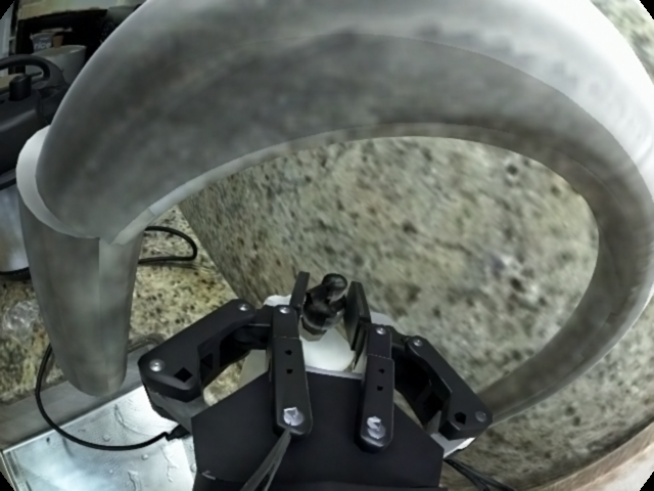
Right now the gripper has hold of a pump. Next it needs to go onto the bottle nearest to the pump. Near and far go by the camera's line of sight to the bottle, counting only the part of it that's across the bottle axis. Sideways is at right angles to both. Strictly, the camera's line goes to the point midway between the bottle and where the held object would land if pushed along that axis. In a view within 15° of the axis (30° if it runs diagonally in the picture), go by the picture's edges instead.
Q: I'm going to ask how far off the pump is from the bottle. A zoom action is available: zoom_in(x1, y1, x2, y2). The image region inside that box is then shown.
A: zoom_in(270, 260, 380, 370)
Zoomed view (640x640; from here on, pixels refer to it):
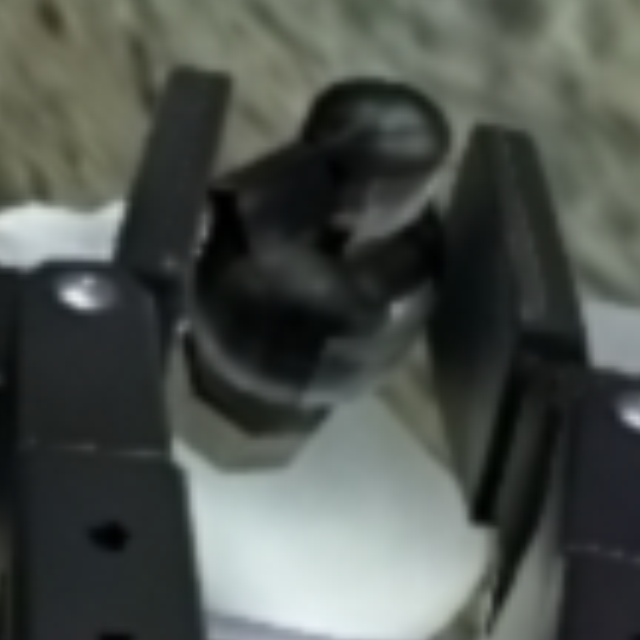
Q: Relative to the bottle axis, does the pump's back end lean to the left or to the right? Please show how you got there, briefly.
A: Bottom at (300, 317)
30 mm back along its center line: (379, 128)
If it were straight, that would be at (414, 147)
The difference has a component of 40.5 px to the left
At about 10.64 px/mm, that's 40.5 / 10.64 = 3.8 mm
Its back end leans asin(3.8 / 30) = 7° that way, so its bottom points to the right
Answer: Left
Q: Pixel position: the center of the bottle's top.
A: (263, 363)
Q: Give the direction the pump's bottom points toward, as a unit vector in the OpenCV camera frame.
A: [-0.26, 0.76, 0.59]
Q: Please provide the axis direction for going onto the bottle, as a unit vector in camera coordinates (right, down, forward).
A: [-0.37, 0.70, 0.61]
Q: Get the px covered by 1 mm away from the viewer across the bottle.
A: 7.0
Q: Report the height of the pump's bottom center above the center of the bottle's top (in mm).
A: 10.6 mm
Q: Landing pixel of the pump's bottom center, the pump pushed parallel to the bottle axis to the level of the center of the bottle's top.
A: (266, 366)
